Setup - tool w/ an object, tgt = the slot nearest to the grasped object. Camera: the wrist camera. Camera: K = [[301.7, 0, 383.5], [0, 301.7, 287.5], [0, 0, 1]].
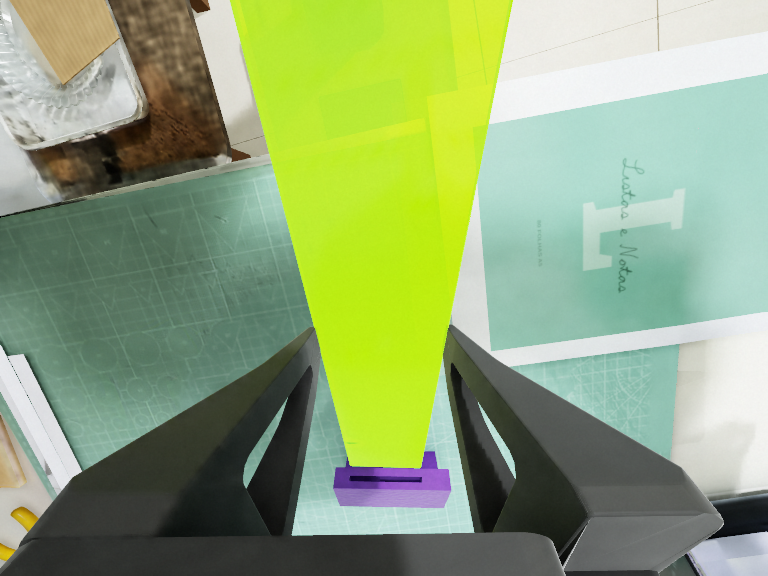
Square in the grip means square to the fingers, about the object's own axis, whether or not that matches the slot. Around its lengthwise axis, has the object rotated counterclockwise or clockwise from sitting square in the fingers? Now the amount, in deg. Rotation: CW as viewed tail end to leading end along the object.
clockwise, 2 degrees
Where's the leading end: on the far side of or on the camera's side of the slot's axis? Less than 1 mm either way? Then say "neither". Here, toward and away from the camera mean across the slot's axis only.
far side
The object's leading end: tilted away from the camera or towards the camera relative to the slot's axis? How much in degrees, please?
away, 1 degree
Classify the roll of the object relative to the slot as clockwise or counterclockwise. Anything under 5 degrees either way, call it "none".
none
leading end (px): x=385, y=465
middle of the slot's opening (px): x=385, y=479
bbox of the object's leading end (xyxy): [350, 461, 420, 468]
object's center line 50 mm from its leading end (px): x=384, y=435
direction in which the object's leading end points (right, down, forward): [0.01, 0.74, 0.67]
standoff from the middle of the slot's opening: 3.9 mm
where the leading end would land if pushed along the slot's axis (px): x=385, y=467
